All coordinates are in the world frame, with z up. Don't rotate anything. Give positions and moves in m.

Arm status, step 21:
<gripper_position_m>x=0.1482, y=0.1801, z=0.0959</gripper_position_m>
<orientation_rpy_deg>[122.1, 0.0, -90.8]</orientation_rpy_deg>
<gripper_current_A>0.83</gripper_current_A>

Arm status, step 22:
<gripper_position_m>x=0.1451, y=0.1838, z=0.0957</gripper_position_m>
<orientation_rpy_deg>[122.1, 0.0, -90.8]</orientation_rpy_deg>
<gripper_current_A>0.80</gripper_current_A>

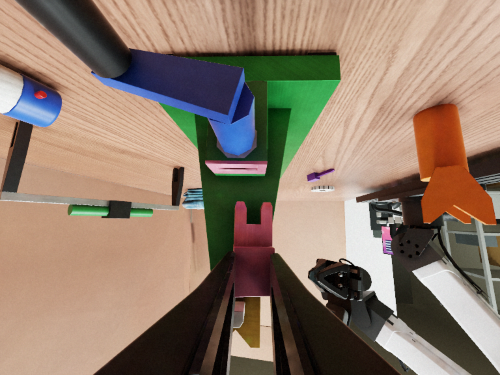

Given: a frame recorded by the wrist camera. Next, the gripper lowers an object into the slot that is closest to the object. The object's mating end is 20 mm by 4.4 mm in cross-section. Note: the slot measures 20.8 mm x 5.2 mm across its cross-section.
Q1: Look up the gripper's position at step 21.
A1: x=0.1482, y=0.1801, z=0.0959

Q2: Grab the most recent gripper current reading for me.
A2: 0.80 A
